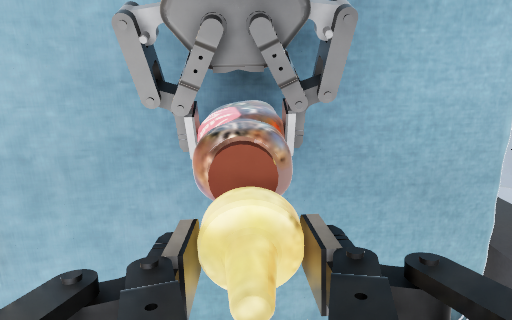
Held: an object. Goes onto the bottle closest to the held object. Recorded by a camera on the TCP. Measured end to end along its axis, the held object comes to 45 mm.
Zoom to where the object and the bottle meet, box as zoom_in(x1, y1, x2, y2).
zoom_in(170, 90, 400, 320)
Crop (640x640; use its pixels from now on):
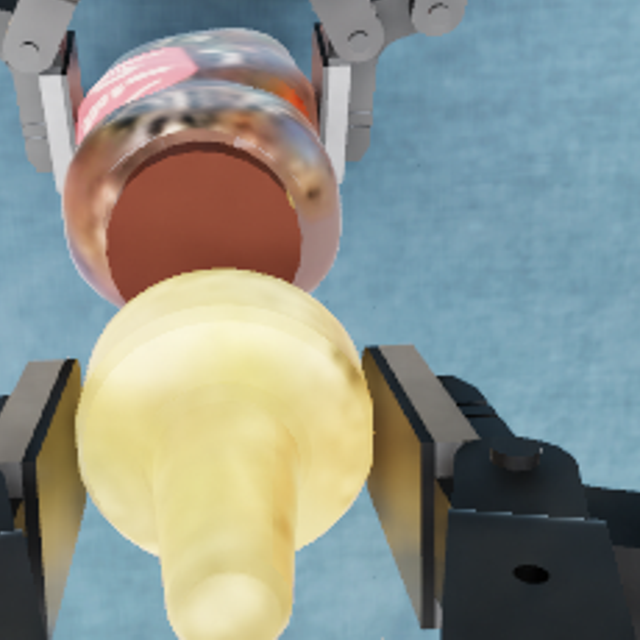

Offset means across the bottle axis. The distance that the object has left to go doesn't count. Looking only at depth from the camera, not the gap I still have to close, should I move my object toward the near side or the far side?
Toward the near side.

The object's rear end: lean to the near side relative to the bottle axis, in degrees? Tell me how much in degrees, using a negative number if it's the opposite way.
-1.3
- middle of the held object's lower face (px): (223, 395)
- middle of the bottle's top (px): (203, 247)
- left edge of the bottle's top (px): (105, 253)
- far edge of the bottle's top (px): (209, 338)
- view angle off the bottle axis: 18.8°
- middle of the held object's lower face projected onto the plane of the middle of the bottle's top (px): (216, 296)
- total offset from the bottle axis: 10.1 mm
